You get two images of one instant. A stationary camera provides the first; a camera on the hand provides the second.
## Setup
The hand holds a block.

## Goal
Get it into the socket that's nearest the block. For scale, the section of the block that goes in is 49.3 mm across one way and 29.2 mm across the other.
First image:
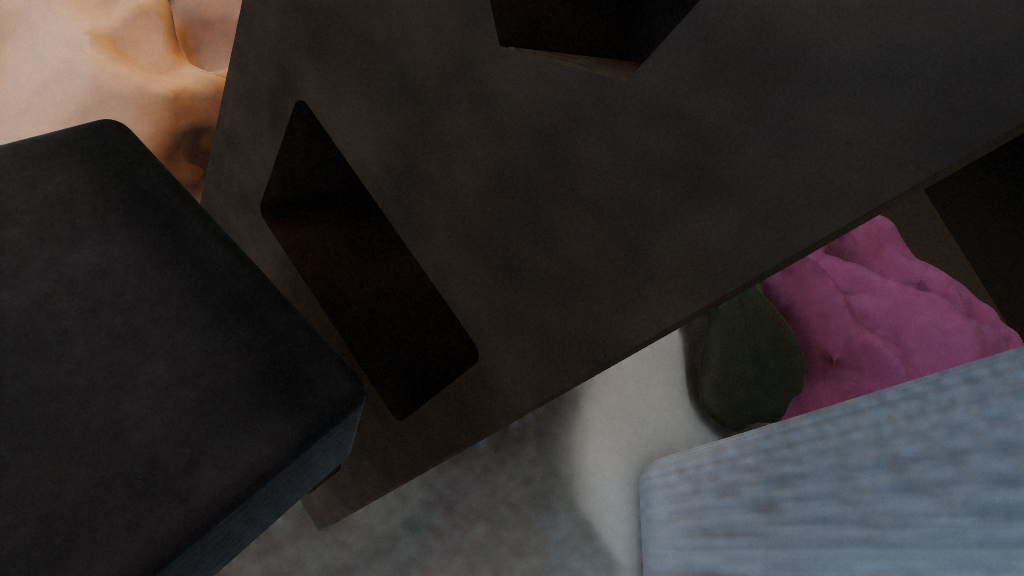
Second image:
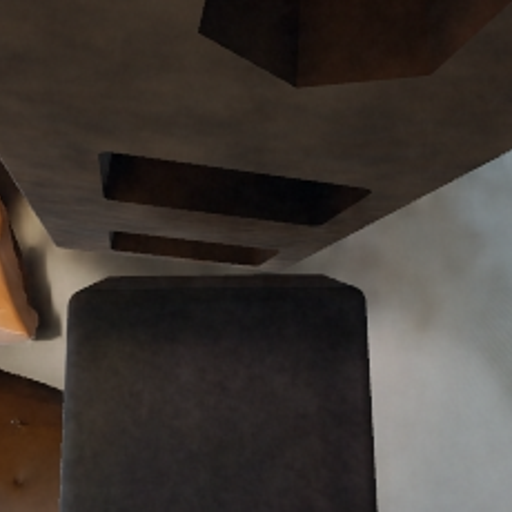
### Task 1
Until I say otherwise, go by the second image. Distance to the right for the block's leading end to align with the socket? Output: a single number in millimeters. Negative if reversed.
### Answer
0

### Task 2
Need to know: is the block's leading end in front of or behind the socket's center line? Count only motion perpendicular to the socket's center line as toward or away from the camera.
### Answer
in front

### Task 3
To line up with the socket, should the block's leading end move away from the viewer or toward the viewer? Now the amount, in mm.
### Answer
away, 2 mm

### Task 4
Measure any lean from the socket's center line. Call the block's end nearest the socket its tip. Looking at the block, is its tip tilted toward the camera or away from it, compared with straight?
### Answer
toward

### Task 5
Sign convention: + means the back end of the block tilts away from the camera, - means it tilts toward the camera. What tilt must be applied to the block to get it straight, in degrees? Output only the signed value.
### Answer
-13

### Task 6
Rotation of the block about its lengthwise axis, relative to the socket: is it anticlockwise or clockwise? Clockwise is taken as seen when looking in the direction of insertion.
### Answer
anticlockwise

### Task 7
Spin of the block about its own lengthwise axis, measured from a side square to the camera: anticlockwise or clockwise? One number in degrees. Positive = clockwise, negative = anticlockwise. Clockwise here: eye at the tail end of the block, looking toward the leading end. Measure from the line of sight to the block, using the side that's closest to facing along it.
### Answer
+1

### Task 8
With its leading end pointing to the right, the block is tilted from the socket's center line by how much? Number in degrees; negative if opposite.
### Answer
-5

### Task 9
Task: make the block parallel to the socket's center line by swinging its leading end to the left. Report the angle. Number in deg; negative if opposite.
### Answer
-5
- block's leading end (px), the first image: (252, 298)
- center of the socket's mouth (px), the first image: (352, 272)
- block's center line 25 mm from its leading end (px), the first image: (38, 416)
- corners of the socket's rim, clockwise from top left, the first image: (298, 91), (484, 357), (398, 424), (257, 211)
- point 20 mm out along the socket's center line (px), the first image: (232, 313)
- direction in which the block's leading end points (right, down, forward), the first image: [0.61, -0.51, 0.60]
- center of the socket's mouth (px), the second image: (227, 195)
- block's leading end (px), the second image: (217, 279)
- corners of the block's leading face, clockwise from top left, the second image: (66, 289), (102, 275), (327, 272), (367, 284)
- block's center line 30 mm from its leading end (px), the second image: (218, 450)
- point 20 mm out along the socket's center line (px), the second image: (218, 295)
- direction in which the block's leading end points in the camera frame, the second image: [-0.01, -0.99, 0.15]
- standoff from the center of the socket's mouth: 17 mm
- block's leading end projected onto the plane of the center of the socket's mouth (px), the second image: (225, 192)
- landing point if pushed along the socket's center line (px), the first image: (353, 264)

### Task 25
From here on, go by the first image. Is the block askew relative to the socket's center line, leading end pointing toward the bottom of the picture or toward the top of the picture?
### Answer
up
